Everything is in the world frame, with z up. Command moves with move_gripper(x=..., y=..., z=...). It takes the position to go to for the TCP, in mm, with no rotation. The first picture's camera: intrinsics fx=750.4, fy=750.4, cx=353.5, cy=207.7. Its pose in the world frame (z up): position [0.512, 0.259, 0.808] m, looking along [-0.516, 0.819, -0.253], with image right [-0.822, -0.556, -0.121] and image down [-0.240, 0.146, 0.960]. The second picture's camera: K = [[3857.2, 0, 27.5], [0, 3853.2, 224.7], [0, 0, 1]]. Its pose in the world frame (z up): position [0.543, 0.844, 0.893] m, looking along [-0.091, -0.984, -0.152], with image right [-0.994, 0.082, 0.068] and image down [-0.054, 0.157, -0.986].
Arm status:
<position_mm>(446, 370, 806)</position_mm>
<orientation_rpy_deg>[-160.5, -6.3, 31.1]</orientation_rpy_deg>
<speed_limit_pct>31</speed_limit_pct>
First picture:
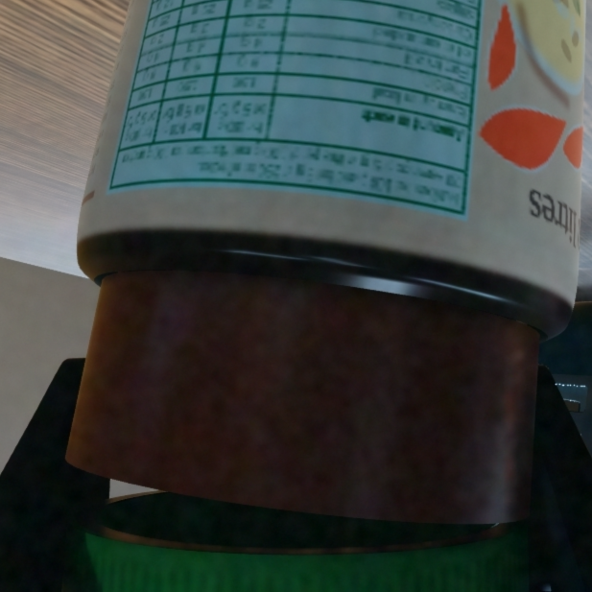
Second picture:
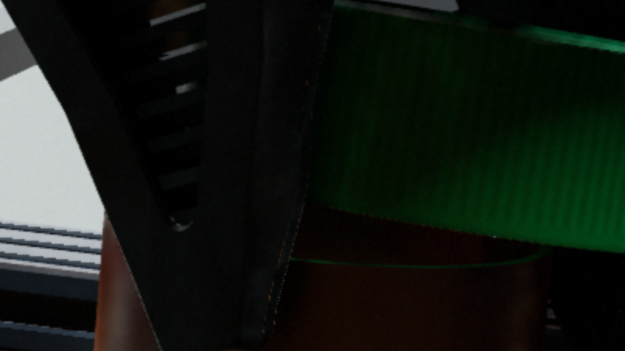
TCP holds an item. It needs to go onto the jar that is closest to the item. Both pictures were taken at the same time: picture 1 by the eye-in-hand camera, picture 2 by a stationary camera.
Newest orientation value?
[-160.5, -6.3, 31.1]
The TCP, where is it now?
(446, 370, 806)
